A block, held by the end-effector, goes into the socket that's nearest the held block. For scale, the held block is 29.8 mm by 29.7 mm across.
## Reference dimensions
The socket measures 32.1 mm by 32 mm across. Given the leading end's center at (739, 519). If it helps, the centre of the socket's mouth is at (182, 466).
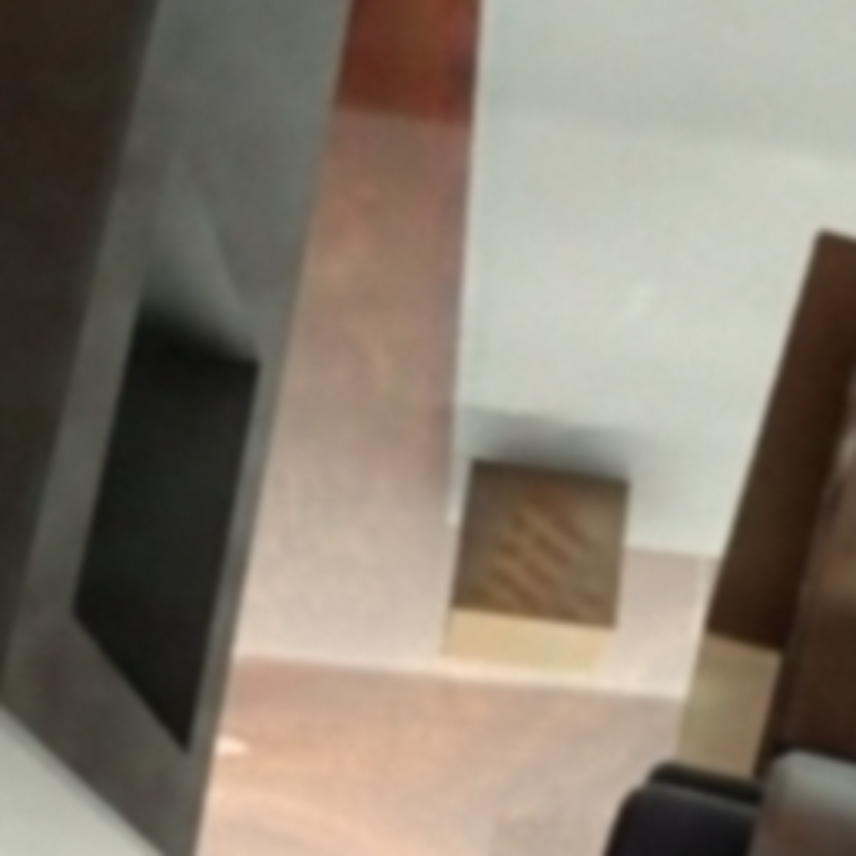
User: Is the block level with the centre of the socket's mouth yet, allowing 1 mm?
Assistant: no
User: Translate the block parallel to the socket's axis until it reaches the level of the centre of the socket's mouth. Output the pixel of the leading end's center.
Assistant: (188, 468)
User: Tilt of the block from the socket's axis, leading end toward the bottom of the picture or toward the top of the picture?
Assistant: up
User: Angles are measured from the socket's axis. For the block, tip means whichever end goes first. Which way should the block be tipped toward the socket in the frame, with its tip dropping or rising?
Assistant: dropping
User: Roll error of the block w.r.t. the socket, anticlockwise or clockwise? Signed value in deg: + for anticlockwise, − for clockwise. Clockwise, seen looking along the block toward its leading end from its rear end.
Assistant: -4
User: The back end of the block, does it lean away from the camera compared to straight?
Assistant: No
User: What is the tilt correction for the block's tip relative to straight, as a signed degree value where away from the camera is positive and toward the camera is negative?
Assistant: -4°
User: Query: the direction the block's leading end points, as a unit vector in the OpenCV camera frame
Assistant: [-0.96, -0.27, 0.04]
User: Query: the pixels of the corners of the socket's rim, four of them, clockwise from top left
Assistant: (175, 130), (261, 362), (187, 757), (70, 612)
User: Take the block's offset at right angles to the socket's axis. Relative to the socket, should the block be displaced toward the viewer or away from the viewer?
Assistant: Toward the viewer
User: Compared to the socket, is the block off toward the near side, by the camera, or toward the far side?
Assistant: Toward the far side, 1.7 mm.
